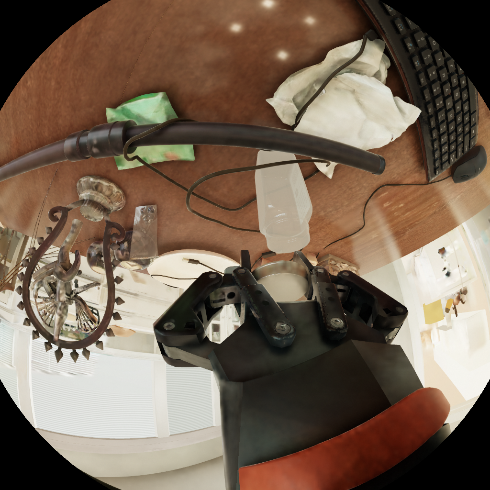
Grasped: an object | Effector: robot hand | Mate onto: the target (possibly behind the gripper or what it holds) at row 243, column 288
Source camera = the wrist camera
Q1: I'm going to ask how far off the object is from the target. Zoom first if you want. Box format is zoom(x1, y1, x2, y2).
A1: zoom(190, 190, 320, 320)
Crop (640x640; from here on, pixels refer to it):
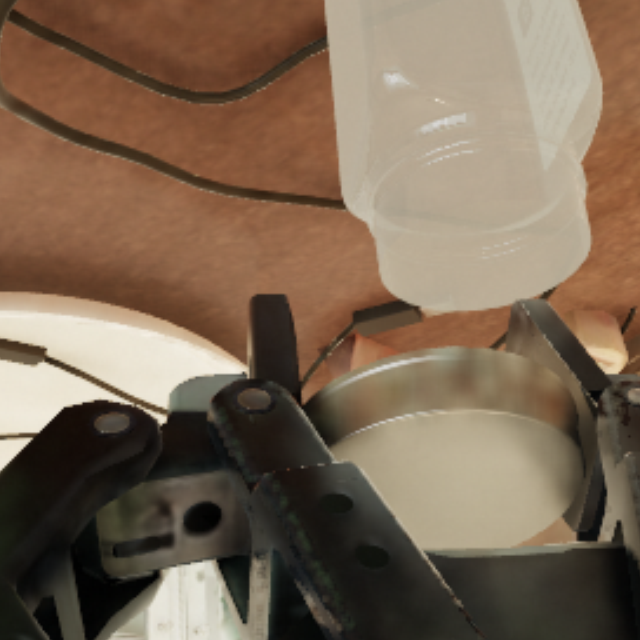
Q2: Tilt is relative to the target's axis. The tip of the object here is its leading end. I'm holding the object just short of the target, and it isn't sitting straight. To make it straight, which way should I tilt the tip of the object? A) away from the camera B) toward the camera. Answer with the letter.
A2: B
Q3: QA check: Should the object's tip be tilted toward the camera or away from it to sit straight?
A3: The tip should be tilted 15° toward the camera.
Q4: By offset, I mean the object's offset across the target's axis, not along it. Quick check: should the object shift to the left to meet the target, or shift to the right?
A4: It should shift to the right.
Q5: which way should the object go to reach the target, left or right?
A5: right
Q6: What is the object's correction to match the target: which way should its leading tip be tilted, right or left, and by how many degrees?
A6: Right, 2 degrees
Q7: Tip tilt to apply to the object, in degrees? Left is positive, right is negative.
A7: -2°
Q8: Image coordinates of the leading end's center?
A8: (431, 440)
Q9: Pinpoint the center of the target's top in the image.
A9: (486, 261)
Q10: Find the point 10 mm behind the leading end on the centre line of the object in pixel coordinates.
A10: (439, 496)
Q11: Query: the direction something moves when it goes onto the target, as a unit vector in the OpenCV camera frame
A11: [-0.05, -0.87, 0.50]
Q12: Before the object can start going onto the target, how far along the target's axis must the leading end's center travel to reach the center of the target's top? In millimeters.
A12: 30.6 mm
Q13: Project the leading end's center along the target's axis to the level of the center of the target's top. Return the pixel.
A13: (409, 266)
